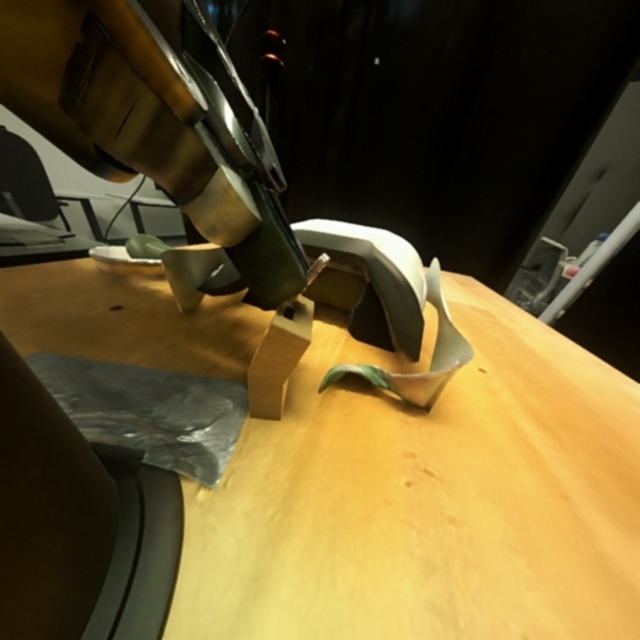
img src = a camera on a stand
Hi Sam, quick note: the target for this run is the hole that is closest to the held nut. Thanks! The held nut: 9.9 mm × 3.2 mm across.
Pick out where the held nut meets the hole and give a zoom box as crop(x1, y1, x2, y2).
crop(240, 200, 380, 340)
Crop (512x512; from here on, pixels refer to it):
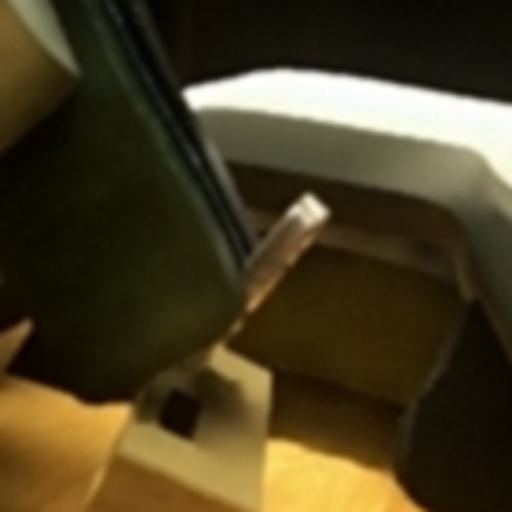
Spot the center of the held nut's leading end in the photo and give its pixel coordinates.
(181, 369)
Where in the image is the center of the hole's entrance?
(181, 413)
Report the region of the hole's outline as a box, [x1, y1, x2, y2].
[155, 386, 203, 444]
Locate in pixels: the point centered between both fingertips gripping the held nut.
(188, 343)
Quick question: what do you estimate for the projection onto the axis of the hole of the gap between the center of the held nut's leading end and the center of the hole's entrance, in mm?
4 mm
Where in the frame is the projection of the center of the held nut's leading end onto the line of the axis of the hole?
(194, 389)
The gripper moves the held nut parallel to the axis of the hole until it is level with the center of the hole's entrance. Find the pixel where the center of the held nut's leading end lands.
(168, 393)
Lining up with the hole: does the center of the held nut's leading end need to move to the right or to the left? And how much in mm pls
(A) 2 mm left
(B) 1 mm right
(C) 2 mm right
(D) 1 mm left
C
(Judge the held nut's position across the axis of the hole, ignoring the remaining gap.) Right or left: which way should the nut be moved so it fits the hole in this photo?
right
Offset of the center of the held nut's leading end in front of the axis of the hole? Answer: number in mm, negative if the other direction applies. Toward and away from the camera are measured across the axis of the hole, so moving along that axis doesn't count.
-3
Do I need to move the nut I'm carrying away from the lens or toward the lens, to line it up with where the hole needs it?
I need to move it toward the lens.
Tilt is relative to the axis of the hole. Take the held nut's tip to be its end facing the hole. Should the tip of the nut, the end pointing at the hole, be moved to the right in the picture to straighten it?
Yes
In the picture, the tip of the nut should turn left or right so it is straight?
right
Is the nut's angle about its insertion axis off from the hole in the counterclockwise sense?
No.
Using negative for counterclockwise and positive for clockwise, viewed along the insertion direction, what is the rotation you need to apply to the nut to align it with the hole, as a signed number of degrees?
-10°
